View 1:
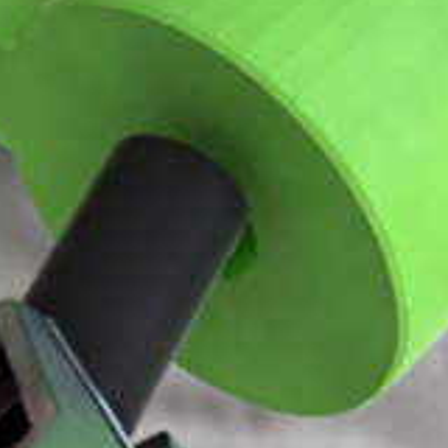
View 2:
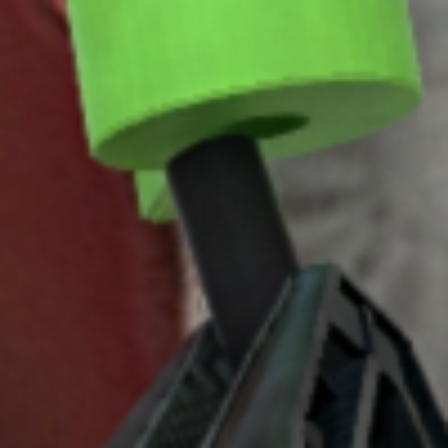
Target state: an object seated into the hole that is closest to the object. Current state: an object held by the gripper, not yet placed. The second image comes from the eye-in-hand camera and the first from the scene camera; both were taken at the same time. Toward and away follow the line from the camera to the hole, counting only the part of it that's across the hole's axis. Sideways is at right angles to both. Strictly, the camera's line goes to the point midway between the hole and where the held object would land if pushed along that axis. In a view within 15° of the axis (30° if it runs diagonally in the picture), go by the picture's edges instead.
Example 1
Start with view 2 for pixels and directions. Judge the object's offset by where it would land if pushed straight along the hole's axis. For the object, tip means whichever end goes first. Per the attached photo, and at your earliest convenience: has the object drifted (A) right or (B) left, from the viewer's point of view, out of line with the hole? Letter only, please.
B
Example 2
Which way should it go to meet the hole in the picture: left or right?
Right
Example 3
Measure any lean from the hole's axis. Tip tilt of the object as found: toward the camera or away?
As found, the tip is tilted 13° away from the camera.
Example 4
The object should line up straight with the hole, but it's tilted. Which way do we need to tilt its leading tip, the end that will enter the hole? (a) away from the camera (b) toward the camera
b
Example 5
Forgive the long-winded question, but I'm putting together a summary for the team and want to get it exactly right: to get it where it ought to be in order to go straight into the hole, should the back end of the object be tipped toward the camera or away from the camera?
Away
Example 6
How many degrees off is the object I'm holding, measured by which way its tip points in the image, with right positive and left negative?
-8°
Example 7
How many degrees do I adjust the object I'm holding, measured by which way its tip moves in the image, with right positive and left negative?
8°
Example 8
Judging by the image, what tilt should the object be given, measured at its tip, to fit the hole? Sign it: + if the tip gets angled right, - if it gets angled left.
8°
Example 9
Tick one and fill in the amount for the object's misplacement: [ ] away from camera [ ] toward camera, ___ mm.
Toward camera, 2.4 mm
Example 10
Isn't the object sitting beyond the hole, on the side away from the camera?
No
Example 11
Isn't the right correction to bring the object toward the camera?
No
